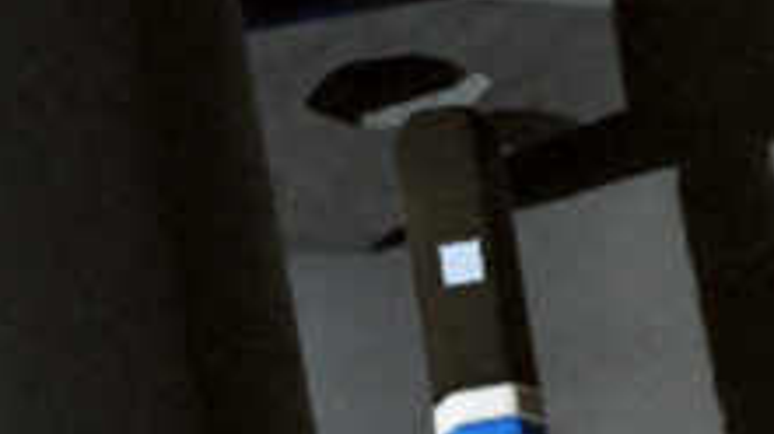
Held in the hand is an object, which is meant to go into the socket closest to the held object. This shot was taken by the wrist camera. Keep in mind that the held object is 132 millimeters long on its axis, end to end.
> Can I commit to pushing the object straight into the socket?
No. Shift the object 3.1 mm to the left. Then guide it straight in.
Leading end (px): (442, 114)
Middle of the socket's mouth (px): (397, 92)
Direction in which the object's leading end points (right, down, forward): [-0.18, -0.95, 0.24]
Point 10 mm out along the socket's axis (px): (413, 217)
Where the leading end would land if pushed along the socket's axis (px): (439, 96)
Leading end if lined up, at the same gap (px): (399, 110)
